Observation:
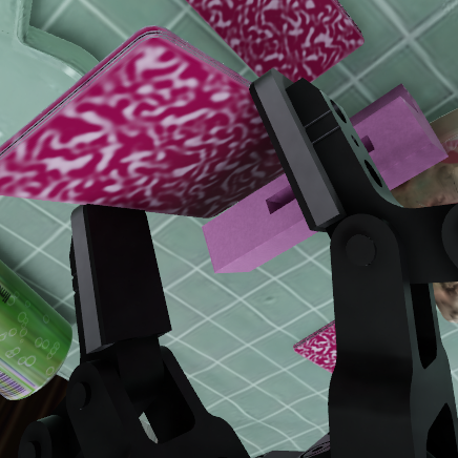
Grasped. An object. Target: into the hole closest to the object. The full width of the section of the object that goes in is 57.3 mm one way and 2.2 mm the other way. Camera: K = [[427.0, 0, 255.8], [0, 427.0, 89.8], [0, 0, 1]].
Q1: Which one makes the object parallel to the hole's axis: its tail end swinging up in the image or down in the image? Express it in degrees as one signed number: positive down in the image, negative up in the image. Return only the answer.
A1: 1

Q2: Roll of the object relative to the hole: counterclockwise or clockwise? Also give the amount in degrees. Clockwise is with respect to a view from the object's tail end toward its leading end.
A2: 0 deg

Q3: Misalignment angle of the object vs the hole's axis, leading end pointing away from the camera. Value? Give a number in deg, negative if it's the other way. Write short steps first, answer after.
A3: Leading end at [270, 178]
50 mm back along its center line: [177, 151]
If it were straight, that would be at [168, 152]
The difference has a component of 8.3 px closer to the camera
At about 2.58 px/mm, that's 8.3 / 2.58 = 3.2 mm
Its tail end leans asin(3.2 / 50) = 4° that way, so its leading end points farther from the camera
So: 4

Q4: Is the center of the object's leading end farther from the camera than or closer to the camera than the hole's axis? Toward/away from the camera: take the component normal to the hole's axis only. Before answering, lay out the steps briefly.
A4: Leading end at [270, 178], hole at [316, 176]
Gap along the axis ≈ 58.1 mm
Pushed straight in, it lands at [339, 196]
Its miss has a component of 26.9 px closer to the camera
Scale that way ≈ 1.94 px/mm
Offset = 26.9 / 1.94 = 13.9 mm
So: Closer
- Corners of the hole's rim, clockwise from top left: [265, 200], [367, 134], [375, 148], [270, 214]
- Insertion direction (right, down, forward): [0.57, 0.30, 0.76]
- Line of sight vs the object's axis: 30 deg
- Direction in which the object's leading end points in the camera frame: [0.52, 0.31, 0.80]
